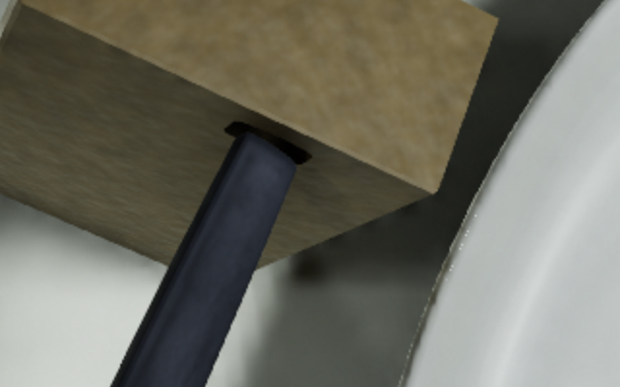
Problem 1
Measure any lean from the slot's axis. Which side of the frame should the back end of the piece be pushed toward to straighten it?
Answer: Right
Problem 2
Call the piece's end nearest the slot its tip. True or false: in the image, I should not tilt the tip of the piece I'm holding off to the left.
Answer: False
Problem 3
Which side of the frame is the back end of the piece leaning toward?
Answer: Left
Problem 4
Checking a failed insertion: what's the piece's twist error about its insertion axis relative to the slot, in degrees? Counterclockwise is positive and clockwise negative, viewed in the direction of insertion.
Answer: -10°
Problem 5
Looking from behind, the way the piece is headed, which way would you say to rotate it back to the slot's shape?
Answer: Counterclockwise.
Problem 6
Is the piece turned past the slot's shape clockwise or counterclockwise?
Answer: clockwise
